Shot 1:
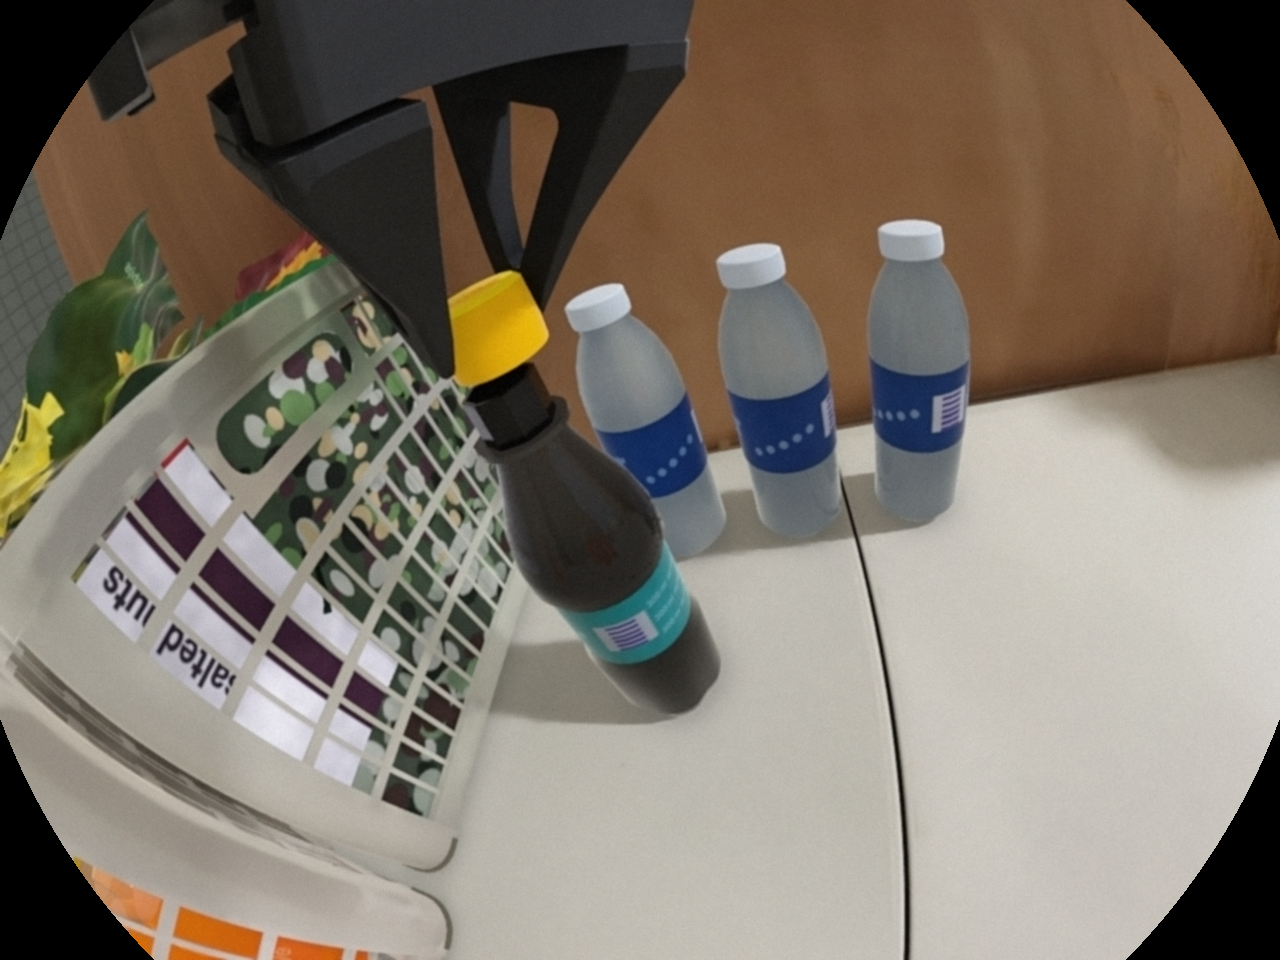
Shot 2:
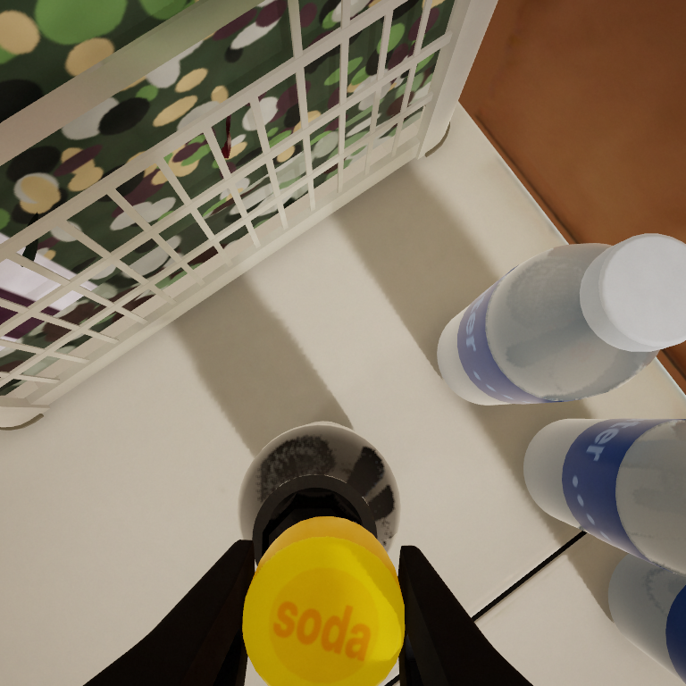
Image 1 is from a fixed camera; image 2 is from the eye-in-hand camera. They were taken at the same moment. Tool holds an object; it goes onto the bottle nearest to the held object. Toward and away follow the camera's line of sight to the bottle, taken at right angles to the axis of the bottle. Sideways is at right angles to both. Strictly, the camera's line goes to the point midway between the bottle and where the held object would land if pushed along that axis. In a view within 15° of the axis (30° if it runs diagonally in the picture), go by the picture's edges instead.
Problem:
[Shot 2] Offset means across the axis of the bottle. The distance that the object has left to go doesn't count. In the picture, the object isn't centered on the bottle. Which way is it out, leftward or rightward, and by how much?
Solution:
Rightward, 3.0 mm
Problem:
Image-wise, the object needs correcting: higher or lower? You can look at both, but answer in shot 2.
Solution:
Higher
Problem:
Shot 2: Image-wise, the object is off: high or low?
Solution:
Low
